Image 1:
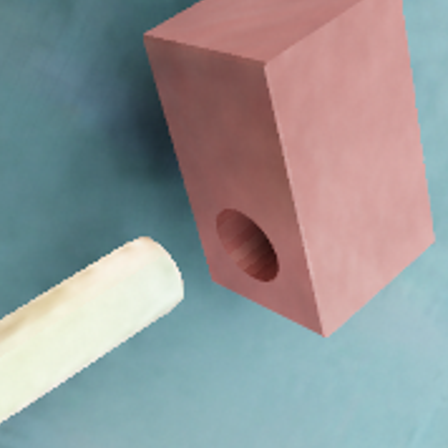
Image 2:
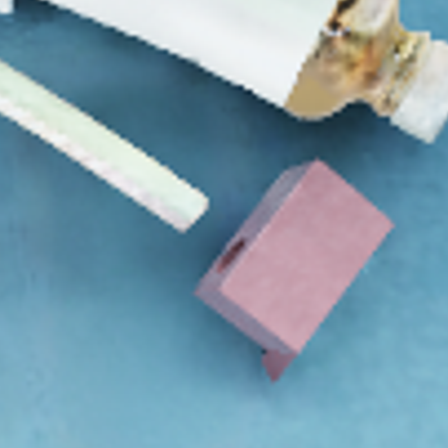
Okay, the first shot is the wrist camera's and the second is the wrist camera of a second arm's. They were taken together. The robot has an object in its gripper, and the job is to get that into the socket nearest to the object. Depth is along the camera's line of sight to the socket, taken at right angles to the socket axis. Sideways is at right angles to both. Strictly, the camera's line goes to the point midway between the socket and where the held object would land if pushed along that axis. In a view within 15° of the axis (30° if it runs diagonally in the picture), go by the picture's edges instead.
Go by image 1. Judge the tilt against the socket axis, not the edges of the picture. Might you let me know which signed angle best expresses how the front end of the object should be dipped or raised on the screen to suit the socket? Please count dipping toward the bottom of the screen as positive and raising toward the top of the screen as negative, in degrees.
-4°
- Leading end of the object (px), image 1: (165, 266)
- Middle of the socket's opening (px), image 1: (246, 245)
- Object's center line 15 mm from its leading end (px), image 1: (101, 306)
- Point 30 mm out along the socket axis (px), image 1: (136, 330)
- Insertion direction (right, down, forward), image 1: [0.74, -0.49, 0.47]
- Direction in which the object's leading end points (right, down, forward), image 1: [0.80, -0.46, 0.38]
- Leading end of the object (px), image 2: (197, 217)
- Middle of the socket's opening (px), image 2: (230, 256)
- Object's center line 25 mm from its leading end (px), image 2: (139, 176)
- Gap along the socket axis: 17 mm
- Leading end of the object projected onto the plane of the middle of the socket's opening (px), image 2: (235, 246)
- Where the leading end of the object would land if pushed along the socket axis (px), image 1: (227, 219)

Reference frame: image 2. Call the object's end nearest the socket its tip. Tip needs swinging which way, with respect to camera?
Away from the camera.

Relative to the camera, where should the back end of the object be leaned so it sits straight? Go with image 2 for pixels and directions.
Toward the camera
